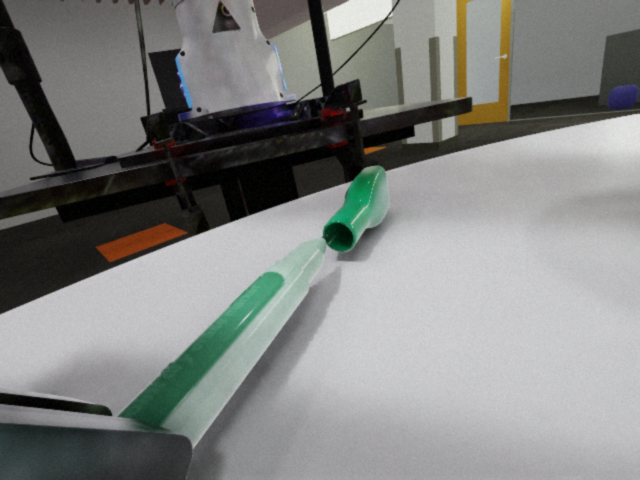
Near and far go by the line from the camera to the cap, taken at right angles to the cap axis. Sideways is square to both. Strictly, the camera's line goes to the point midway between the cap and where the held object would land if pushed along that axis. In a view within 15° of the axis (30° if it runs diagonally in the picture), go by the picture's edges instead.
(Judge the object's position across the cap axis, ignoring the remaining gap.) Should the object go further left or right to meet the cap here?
right
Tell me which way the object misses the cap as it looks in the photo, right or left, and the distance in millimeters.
Left, 2.8 millimeters
